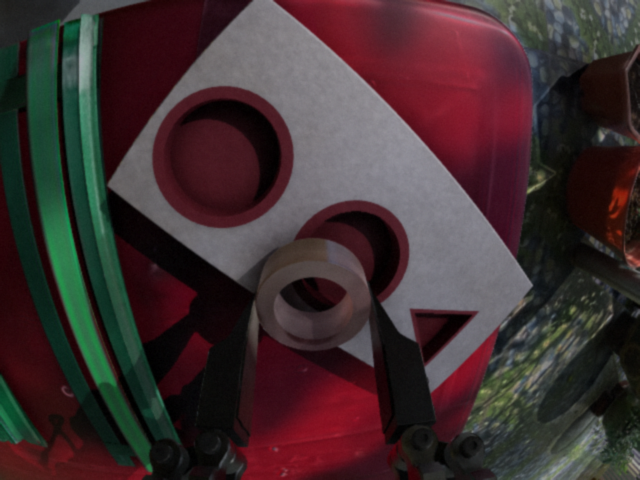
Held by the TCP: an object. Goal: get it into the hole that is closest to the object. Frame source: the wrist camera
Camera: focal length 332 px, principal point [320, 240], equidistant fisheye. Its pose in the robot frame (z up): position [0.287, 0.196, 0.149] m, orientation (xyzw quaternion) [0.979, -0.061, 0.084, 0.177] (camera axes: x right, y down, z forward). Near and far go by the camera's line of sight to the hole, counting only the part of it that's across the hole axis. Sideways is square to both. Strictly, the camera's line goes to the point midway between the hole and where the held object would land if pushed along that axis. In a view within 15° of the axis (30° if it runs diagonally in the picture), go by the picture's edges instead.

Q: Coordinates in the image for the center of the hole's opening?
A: [351, 262]
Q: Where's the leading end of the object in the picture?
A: [313, 284]
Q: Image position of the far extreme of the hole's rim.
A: [369, 300]
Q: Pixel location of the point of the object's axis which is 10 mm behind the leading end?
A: [313, 299]
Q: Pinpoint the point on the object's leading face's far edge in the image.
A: [333, 321]
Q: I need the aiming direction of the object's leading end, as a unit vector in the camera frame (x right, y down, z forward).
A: [-0.02, -0.44, 0.90]
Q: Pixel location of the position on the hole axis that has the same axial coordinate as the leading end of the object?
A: [354, 266]
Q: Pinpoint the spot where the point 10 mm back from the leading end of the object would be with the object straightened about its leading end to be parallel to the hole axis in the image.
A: [317, 297]
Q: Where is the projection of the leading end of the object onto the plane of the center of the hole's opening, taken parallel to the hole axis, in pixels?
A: [311, 279]
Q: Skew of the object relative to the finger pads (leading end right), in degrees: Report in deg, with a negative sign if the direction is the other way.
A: 0
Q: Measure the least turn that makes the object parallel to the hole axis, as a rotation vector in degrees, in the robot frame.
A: [-5, 10, 0]
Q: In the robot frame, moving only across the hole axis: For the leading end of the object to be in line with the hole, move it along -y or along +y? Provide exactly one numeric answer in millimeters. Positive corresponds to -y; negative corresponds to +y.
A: -4.9
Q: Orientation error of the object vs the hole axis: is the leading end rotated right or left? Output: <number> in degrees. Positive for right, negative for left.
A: 11
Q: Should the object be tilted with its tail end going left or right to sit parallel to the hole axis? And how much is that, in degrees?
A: 11° right
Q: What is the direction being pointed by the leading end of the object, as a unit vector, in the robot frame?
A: [0.17, 0.09, -0.98]
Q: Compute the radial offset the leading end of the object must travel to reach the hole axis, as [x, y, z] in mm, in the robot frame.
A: [17.6, 4.9, 0.0]
